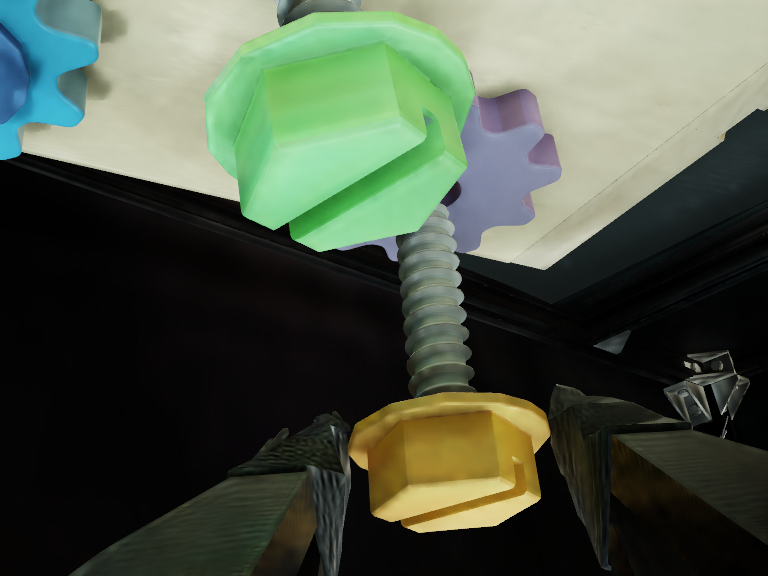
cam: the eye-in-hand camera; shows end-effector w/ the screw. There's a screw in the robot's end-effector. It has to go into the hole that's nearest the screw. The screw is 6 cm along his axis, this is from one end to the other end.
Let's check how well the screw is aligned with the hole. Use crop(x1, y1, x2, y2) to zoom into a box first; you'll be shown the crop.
crop(310, 180, 620, 490)
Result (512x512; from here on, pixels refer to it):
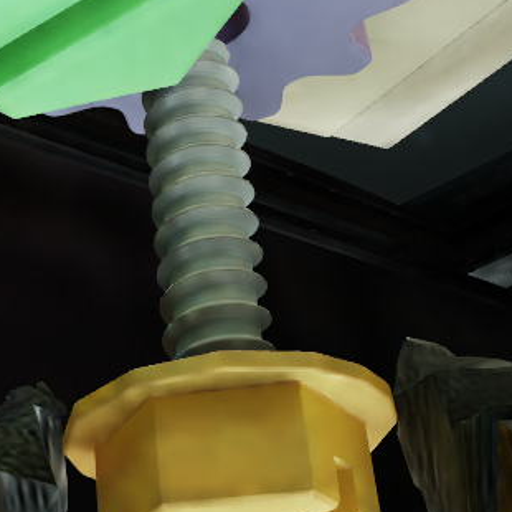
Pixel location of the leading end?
(184, 58)
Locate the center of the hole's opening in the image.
(195, 24)
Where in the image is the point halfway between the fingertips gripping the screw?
(221, 387)
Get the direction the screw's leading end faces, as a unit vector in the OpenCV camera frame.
[-0.06, -0.84, 0.54]
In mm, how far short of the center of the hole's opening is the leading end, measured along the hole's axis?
4.9 mm
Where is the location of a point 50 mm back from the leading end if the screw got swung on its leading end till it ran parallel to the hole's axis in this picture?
(242, 460)
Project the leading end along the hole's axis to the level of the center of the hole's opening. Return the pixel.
(179, 25)
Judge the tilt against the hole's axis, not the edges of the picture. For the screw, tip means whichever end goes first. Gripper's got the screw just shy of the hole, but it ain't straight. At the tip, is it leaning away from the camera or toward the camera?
Away
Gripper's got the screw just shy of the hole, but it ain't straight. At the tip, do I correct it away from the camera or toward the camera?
Toward
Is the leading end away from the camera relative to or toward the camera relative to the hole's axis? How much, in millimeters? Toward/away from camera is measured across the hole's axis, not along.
toward, 0.3 mm
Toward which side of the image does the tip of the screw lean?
Right
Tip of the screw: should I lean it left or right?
Left.
